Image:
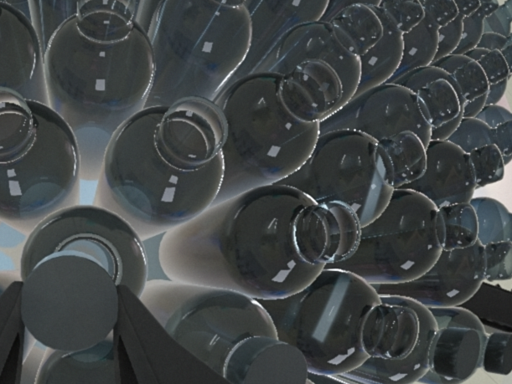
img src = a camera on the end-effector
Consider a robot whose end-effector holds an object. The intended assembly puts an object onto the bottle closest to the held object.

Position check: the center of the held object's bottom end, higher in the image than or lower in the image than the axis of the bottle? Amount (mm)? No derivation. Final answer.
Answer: Lower, 7.8 mm

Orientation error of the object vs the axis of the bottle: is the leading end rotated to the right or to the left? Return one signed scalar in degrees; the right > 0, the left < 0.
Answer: -1

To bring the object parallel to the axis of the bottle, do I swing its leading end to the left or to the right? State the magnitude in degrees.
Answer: Right, 1 degree

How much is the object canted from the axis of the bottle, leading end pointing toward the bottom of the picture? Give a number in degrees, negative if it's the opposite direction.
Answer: -7

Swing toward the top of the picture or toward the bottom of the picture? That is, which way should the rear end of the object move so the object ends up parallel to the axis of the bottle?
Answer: Up
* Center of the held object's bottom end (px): (69, 293)
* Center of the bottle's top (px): (86, 269)
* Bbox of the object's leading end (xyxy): [26, 250, 113, 335]
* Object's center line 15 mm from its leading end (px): (69, 303)
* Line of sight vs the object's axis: 11 degrees
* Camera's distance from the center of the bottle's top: 12.7 cm

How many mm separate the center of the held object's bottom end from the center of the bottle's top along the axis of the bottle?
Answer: Hard to tell when looking along the axis: about 0 to 10 mm. A look from the side would help.
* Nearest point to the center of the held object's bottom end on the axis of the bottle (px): (86, 269)
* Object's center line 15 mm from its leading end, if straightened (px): (68, 297)
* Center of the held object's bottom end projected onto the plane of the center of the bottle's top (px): (70, 292)
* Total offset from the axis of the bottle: 9.5 mm
